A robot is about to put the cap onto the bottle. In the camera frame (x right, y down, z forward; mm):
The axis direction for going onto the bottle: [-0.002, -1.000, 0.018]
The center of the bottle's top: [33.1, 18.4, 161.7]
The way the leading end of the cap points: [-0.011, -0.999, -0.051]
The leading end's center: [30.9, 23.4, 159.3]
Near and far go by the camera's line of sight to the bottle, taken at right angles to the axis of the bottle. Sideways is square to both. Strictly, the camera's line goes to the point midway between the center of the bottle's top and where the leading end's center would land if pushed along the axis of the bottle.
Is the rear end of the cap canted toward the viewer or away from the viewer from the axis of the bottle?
Away
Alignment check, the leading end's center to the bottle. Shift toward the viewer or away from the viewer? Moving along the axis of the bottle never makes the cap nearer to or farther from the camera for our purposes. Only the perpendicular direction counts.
Away
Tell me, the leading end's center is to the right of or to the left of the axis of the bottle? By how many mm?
Left, 1.7 mm
